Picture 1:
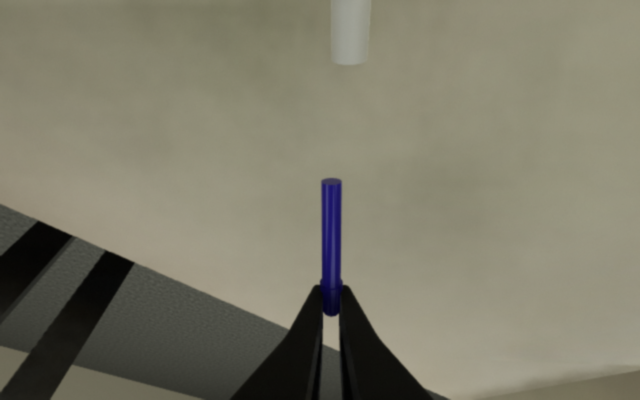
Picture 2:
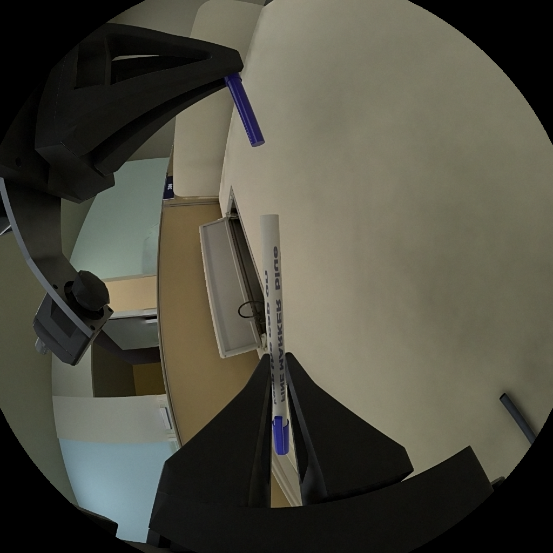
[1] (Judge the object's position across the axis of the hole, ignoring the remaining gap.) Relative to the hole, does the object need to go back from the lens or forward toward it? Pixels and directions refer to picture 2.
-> Back from the lens, 6.0 mm.
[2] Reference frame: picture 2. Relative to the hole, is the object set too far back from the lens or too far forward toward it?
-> Too far forward toward the lens, 6.0 mm.
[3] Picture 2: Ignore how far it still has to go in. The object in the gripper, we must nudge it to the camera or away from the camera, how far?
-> Away from the camera, 6.0 mm.
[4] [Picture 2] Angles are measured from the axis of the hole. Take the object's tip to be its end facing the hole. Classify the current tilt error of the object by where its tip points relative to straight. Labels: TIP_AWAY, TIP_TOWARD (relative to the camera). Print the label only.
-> TIP_AWAY
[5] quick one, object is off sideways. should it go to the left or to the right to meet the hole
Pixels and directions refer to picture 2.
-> to the right
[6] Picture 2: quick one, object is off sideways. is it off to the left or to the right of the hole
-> to the left
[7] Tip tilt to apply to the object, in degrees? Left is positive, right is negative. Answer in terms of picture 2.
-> +16°
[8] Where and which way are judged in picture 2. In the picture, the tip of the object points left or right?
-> right
